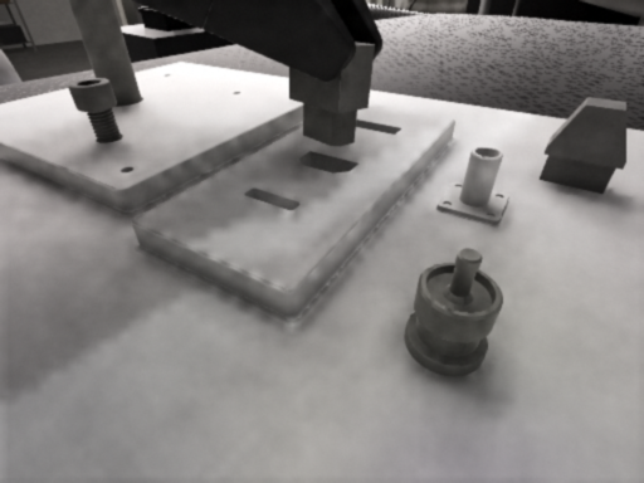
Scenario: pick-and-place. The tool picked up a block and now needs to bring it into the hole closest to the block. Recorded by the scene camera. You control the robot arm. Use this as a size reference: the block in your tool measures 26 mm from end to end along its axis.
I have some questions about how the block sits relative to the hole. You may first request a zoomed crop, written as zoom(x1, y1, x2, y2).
zoom(270, 60, 400, 190)
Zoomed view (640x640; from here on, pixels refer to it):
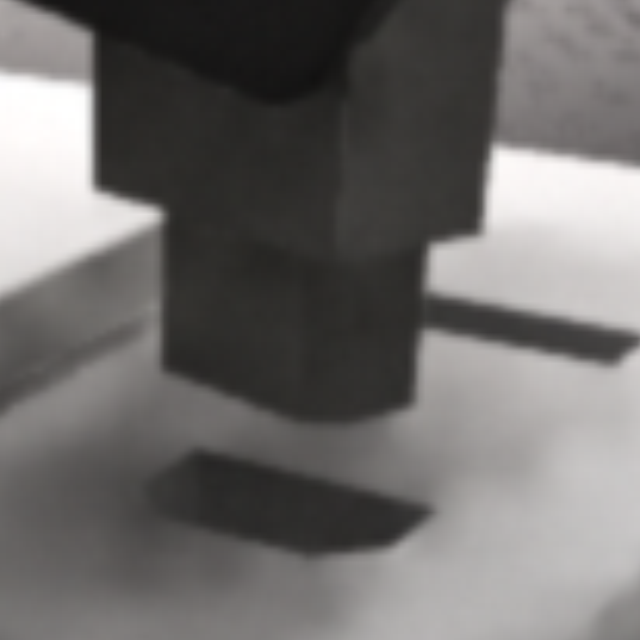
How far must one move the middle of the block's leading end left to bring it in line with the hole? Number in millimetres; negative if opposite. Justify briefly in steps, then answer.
Leading end at [274, 383], hole at [274, 504]
Gap along the axis ≈ 7.9 mm
Pushed straight in, it lands at [274, 501]
Its miss has a component of 0.5 px right
Scale that way ≈ 15.4 px/mm
Offset = 0.5 / 15.4 = 0.0 mm
Final answer: 0.0
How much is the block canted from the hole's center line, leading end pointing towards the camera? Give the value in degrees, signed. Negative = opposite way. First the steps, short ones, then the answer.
Leading end at [274, 383]
10 mm back along its center line: [283, 216]
If it were straight, that would be at [274, 219]
The difference has a component of 3.4 px farther from the camera
At about 5.13 px/mm, that's 3.4 / 5.13 = 0.7 mm
Its tail end leans asin(0.7 / 10) = 4° that way, so its leading end points closer to the camera
Final answer: 4
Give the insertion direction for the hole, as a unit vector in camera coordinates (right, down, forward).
[0.01, 0.80, 0.60]
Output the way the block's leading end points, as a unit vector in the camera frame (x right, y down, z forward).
[-0.04, 0.84, 0.55]
